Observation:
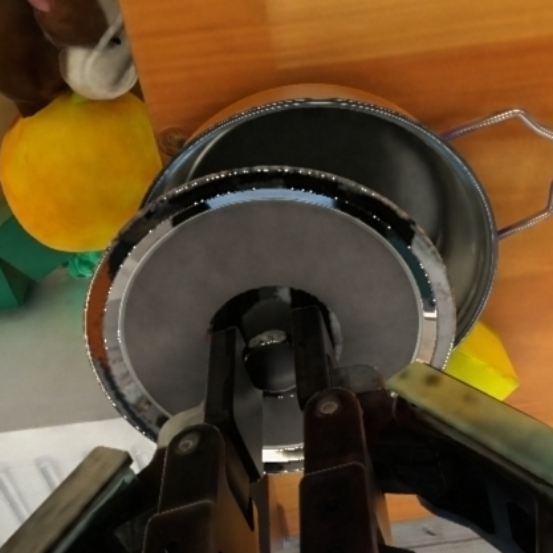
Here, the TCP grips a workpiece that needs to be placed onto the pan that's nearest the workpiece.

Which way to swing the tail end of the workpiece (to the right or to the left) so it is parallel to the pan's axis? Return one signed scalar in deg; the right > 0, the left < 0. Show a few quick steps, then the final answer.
Leading end at (274, 336)
10 mm back along its center line: (275, 358)
If it were straight, that would be at (274, 360)
The difference has a component of 0.3 px to the right
At about 3.86 px/mm, that's 0.3 / 3.86 = 0.1 mm
Its tail end leans asin(0.1 / 10) = 1° that way, so its leading end points to the left
=> -1
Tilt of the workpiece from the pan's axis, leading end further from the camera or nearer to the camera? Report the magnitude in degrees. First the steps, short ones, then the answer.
If it were straight, the workpiece would be seen about 39° from end-on
It's seen about 35° from end-on
Its tail end leans 39 - 35 = 4° nearer to the camera, so its leading end points further from the camera
=> Further, 4 degrees
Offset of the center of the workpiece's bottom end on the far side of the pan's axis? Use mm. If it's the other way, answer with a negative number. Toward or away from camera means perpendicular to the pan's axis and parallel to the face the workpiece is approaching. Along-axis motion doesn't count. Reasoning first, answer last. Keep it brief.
Leading end at (274, 336), pan at (317, 278)
Gap along the axis ≈ 7.9 mm
Pushed straight on, it lands at (273, 319)
Its miss has a component of 37.7 px further from the camera
Scale that way ≈ 2.95 px/mm
Offset = 37.7 / 2.95 = 12.8 mm
=> 12.8
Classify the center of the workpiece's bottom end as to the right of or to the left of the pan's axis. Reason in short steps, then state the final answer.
Leading end at (274, 336), pan at (317, 278)
Gap along the axis ≈ 7.9 mm
Pushed straight on, it lands at (273, 319)
Its miss has a component of 46.0 px to the left
Scale that way ≈ 3.63 px/mm
Offset = 46.0 / 3.63 = 12.7 mm
=> Left
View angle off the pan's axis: 34 degrees
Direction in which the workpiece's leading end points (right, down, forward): [-0.09, -0.54, 0.84]
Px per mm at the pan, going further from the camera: 3.1
